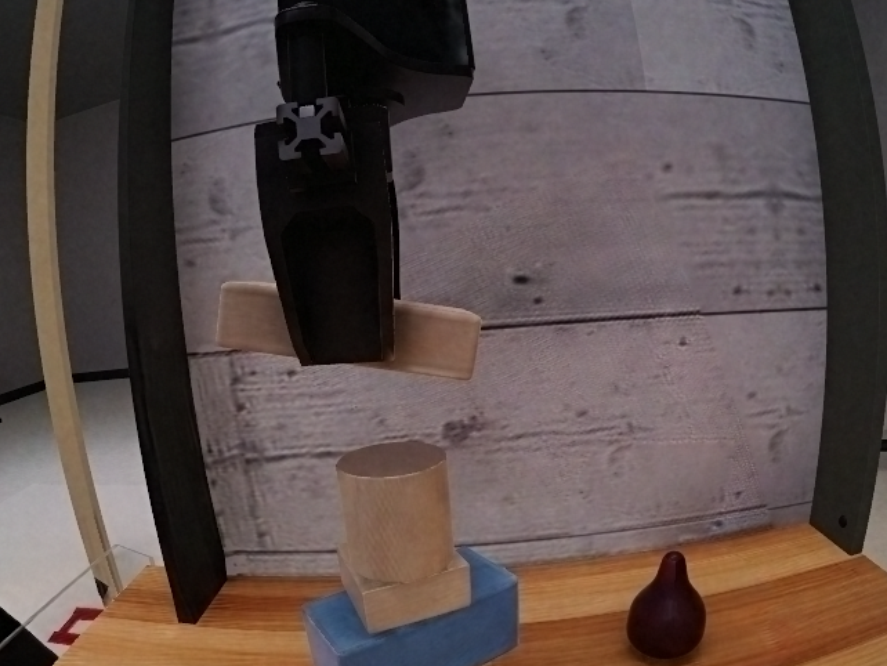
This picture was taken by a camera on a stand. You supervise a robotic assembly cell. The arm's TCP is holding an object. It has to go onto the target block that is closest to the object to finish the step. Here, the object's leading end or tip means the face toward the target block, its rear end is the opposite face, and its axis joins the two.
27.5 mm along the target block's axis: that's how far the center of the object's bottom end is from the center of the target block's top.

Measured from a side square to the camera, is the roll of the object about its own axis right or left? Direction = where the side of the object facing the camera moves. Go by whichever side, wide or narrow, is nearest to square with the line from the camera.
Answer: Left

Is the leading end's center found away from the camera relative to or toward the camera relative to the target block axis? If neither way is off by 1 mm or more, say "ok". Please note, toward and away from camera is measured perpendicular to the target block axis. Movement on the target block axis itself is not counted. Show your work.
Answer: Leading end at (346, 356), target block at (391, 457)
Gap along the axis ≈ 27.5 mm
Pushed straight on, it lands at (358, 458)
Its miss has a component of 2.4 px away from the camera
Scale that way ≈ 1.21 px/mm
Offset = 2.4 / 1.21 = 2.0 mm
Answer: Away

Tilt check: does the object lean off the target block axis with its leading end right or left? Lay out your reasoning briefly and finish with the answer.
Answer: Leading end at (346, 356)
10 mm back along its center line: (351, 317)
If it were straight, that would be at (342, 317)
The difference has a component of 9.1 px right
At about 3.95 px/mm, that's 9.1 / 3.95 = 2.3 mm
Its rear end leans asin(2.3 / 10) = 13° that way, so its leading end points left
Answer: Left

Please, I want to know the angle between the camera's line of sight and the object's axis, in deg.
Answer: 82 degrees

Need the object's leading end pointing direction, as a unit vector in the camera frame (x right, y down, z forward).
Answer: [-0.14, 0.98, 0.15]

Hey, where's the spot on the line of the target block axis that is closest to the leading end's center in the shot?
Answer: (380, 353)
